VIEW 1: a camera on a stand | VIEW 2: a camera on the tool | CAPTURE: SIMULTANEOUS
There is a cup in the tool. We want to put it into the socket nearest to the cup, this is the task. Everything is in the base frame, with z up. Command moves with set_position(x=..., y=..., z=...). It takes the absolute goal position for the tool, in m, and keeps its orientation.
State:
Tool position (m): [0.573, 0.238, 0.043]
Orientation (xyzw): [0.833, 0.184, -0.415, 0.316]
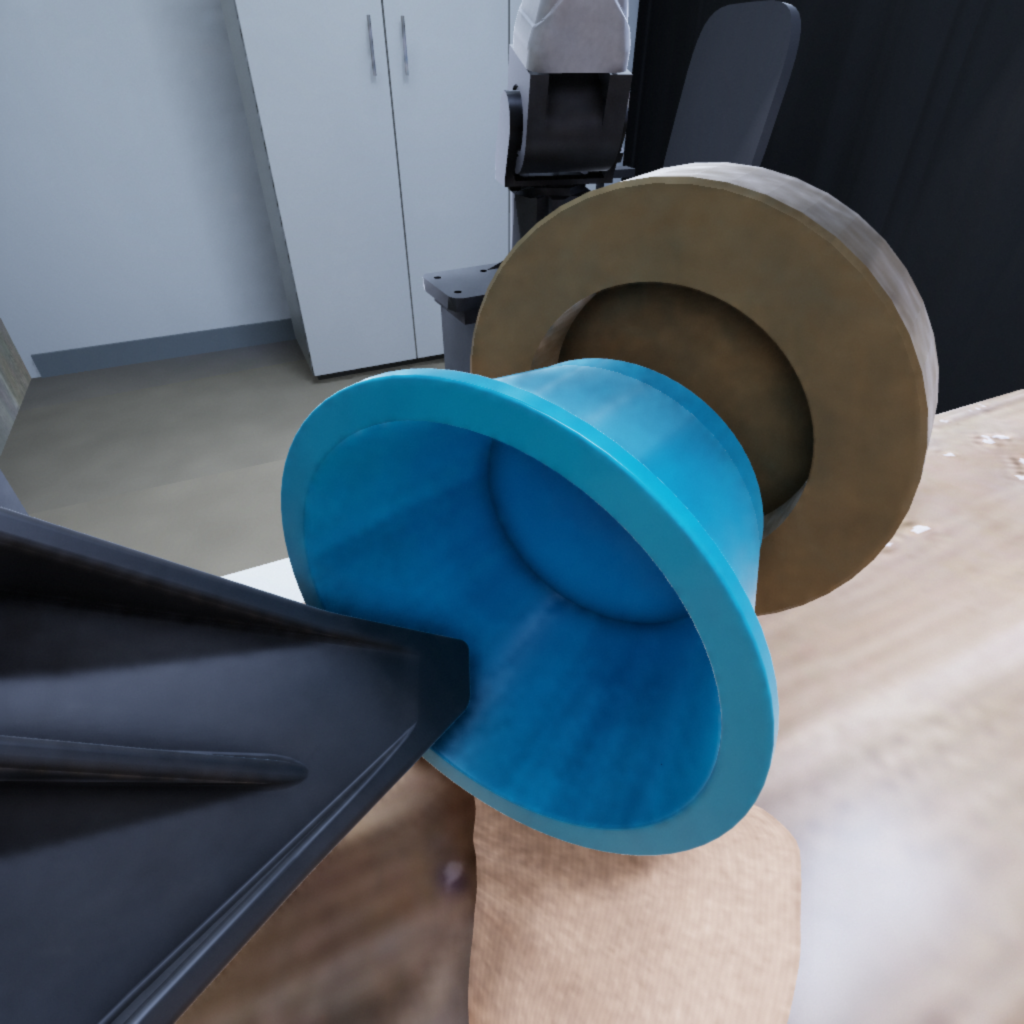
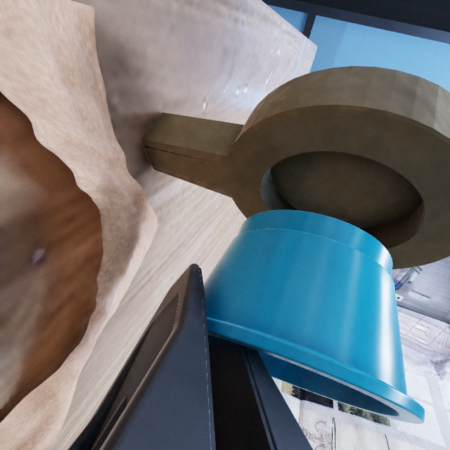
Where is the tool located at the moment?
[0.573, 0.238, 0.043]

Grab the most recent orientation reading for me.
[0.833, 0.184, -0.415, 0.316]
